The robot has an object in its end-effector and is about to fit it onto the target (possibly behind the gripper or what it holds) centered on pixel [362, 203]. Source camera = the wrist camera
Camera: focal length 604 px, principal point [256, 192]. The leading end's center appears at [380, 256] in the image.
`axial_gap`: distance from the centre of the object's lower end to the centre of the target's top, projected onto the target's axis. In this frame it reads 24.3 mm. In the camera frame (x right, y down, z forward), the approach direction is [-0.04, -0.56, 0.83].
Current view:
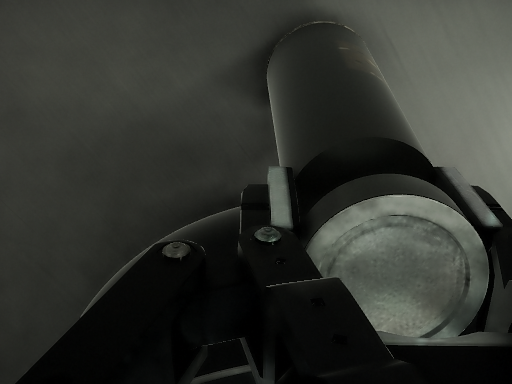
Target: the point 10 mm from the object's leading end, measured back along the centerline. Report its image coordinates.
[388, 277]
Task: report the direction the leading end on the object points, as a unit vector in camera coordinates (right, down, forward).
[0.01, -0.37, 0.93]
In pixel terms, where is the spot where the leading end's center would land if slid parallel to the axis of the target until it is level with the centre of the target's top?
[361, 196]
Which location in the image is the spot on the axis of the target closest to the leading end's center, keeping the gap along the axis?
[381, 263]
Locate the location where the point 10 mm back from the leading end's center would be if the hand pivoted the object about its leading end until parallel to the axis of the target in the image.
[390, 286]
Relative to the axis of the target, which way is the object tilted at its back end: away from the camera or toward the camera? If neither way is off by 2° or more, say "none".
Toward
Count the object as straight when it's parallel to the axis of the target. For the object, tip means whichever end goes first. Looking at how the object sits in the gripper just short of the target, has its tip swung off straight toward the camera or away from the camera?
Its tip has swung 13° away from the camera.
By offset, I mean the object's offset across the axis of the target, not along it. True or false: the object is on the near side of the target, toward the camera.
True
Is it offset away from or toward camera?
Toward
